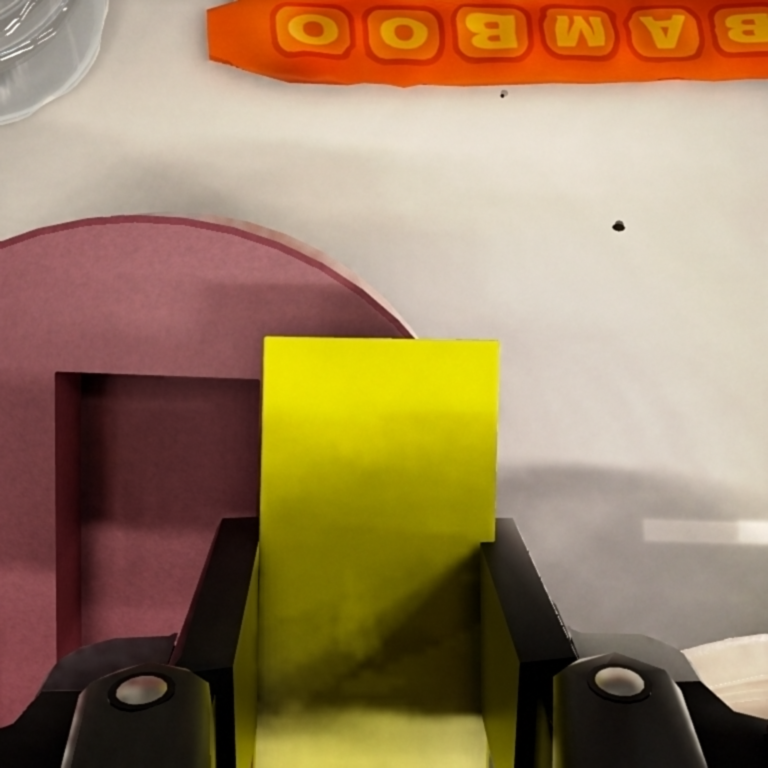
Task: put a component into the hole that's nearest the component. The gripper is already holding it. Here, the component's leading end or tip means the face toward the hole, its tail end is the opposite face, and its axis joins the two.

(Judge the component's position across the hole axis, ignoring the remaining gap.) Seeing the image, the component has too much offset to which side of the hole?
The right
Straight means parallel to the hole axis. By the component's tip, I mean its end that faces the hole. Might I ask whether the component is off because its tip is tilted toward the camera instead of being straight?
Yes
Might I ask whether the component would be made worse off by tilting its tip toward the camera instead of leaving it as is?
Yes
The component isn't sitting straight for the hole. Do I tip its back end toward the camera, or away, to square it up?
Toward
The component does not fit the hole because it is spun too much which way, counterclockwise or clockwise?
counterclockwise
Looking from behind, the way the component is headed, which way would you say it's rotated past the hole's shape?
Counterclockwise.
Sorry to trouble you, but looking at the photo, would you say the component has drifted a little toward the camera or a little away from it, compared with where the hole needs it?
toward
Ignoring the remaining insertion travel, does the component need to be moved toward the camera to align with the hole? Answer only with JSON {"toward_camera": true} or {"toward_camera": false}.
{"toward_camera": false}
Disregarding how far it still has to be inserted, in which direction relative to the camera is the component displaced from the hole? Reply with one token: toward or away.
toward
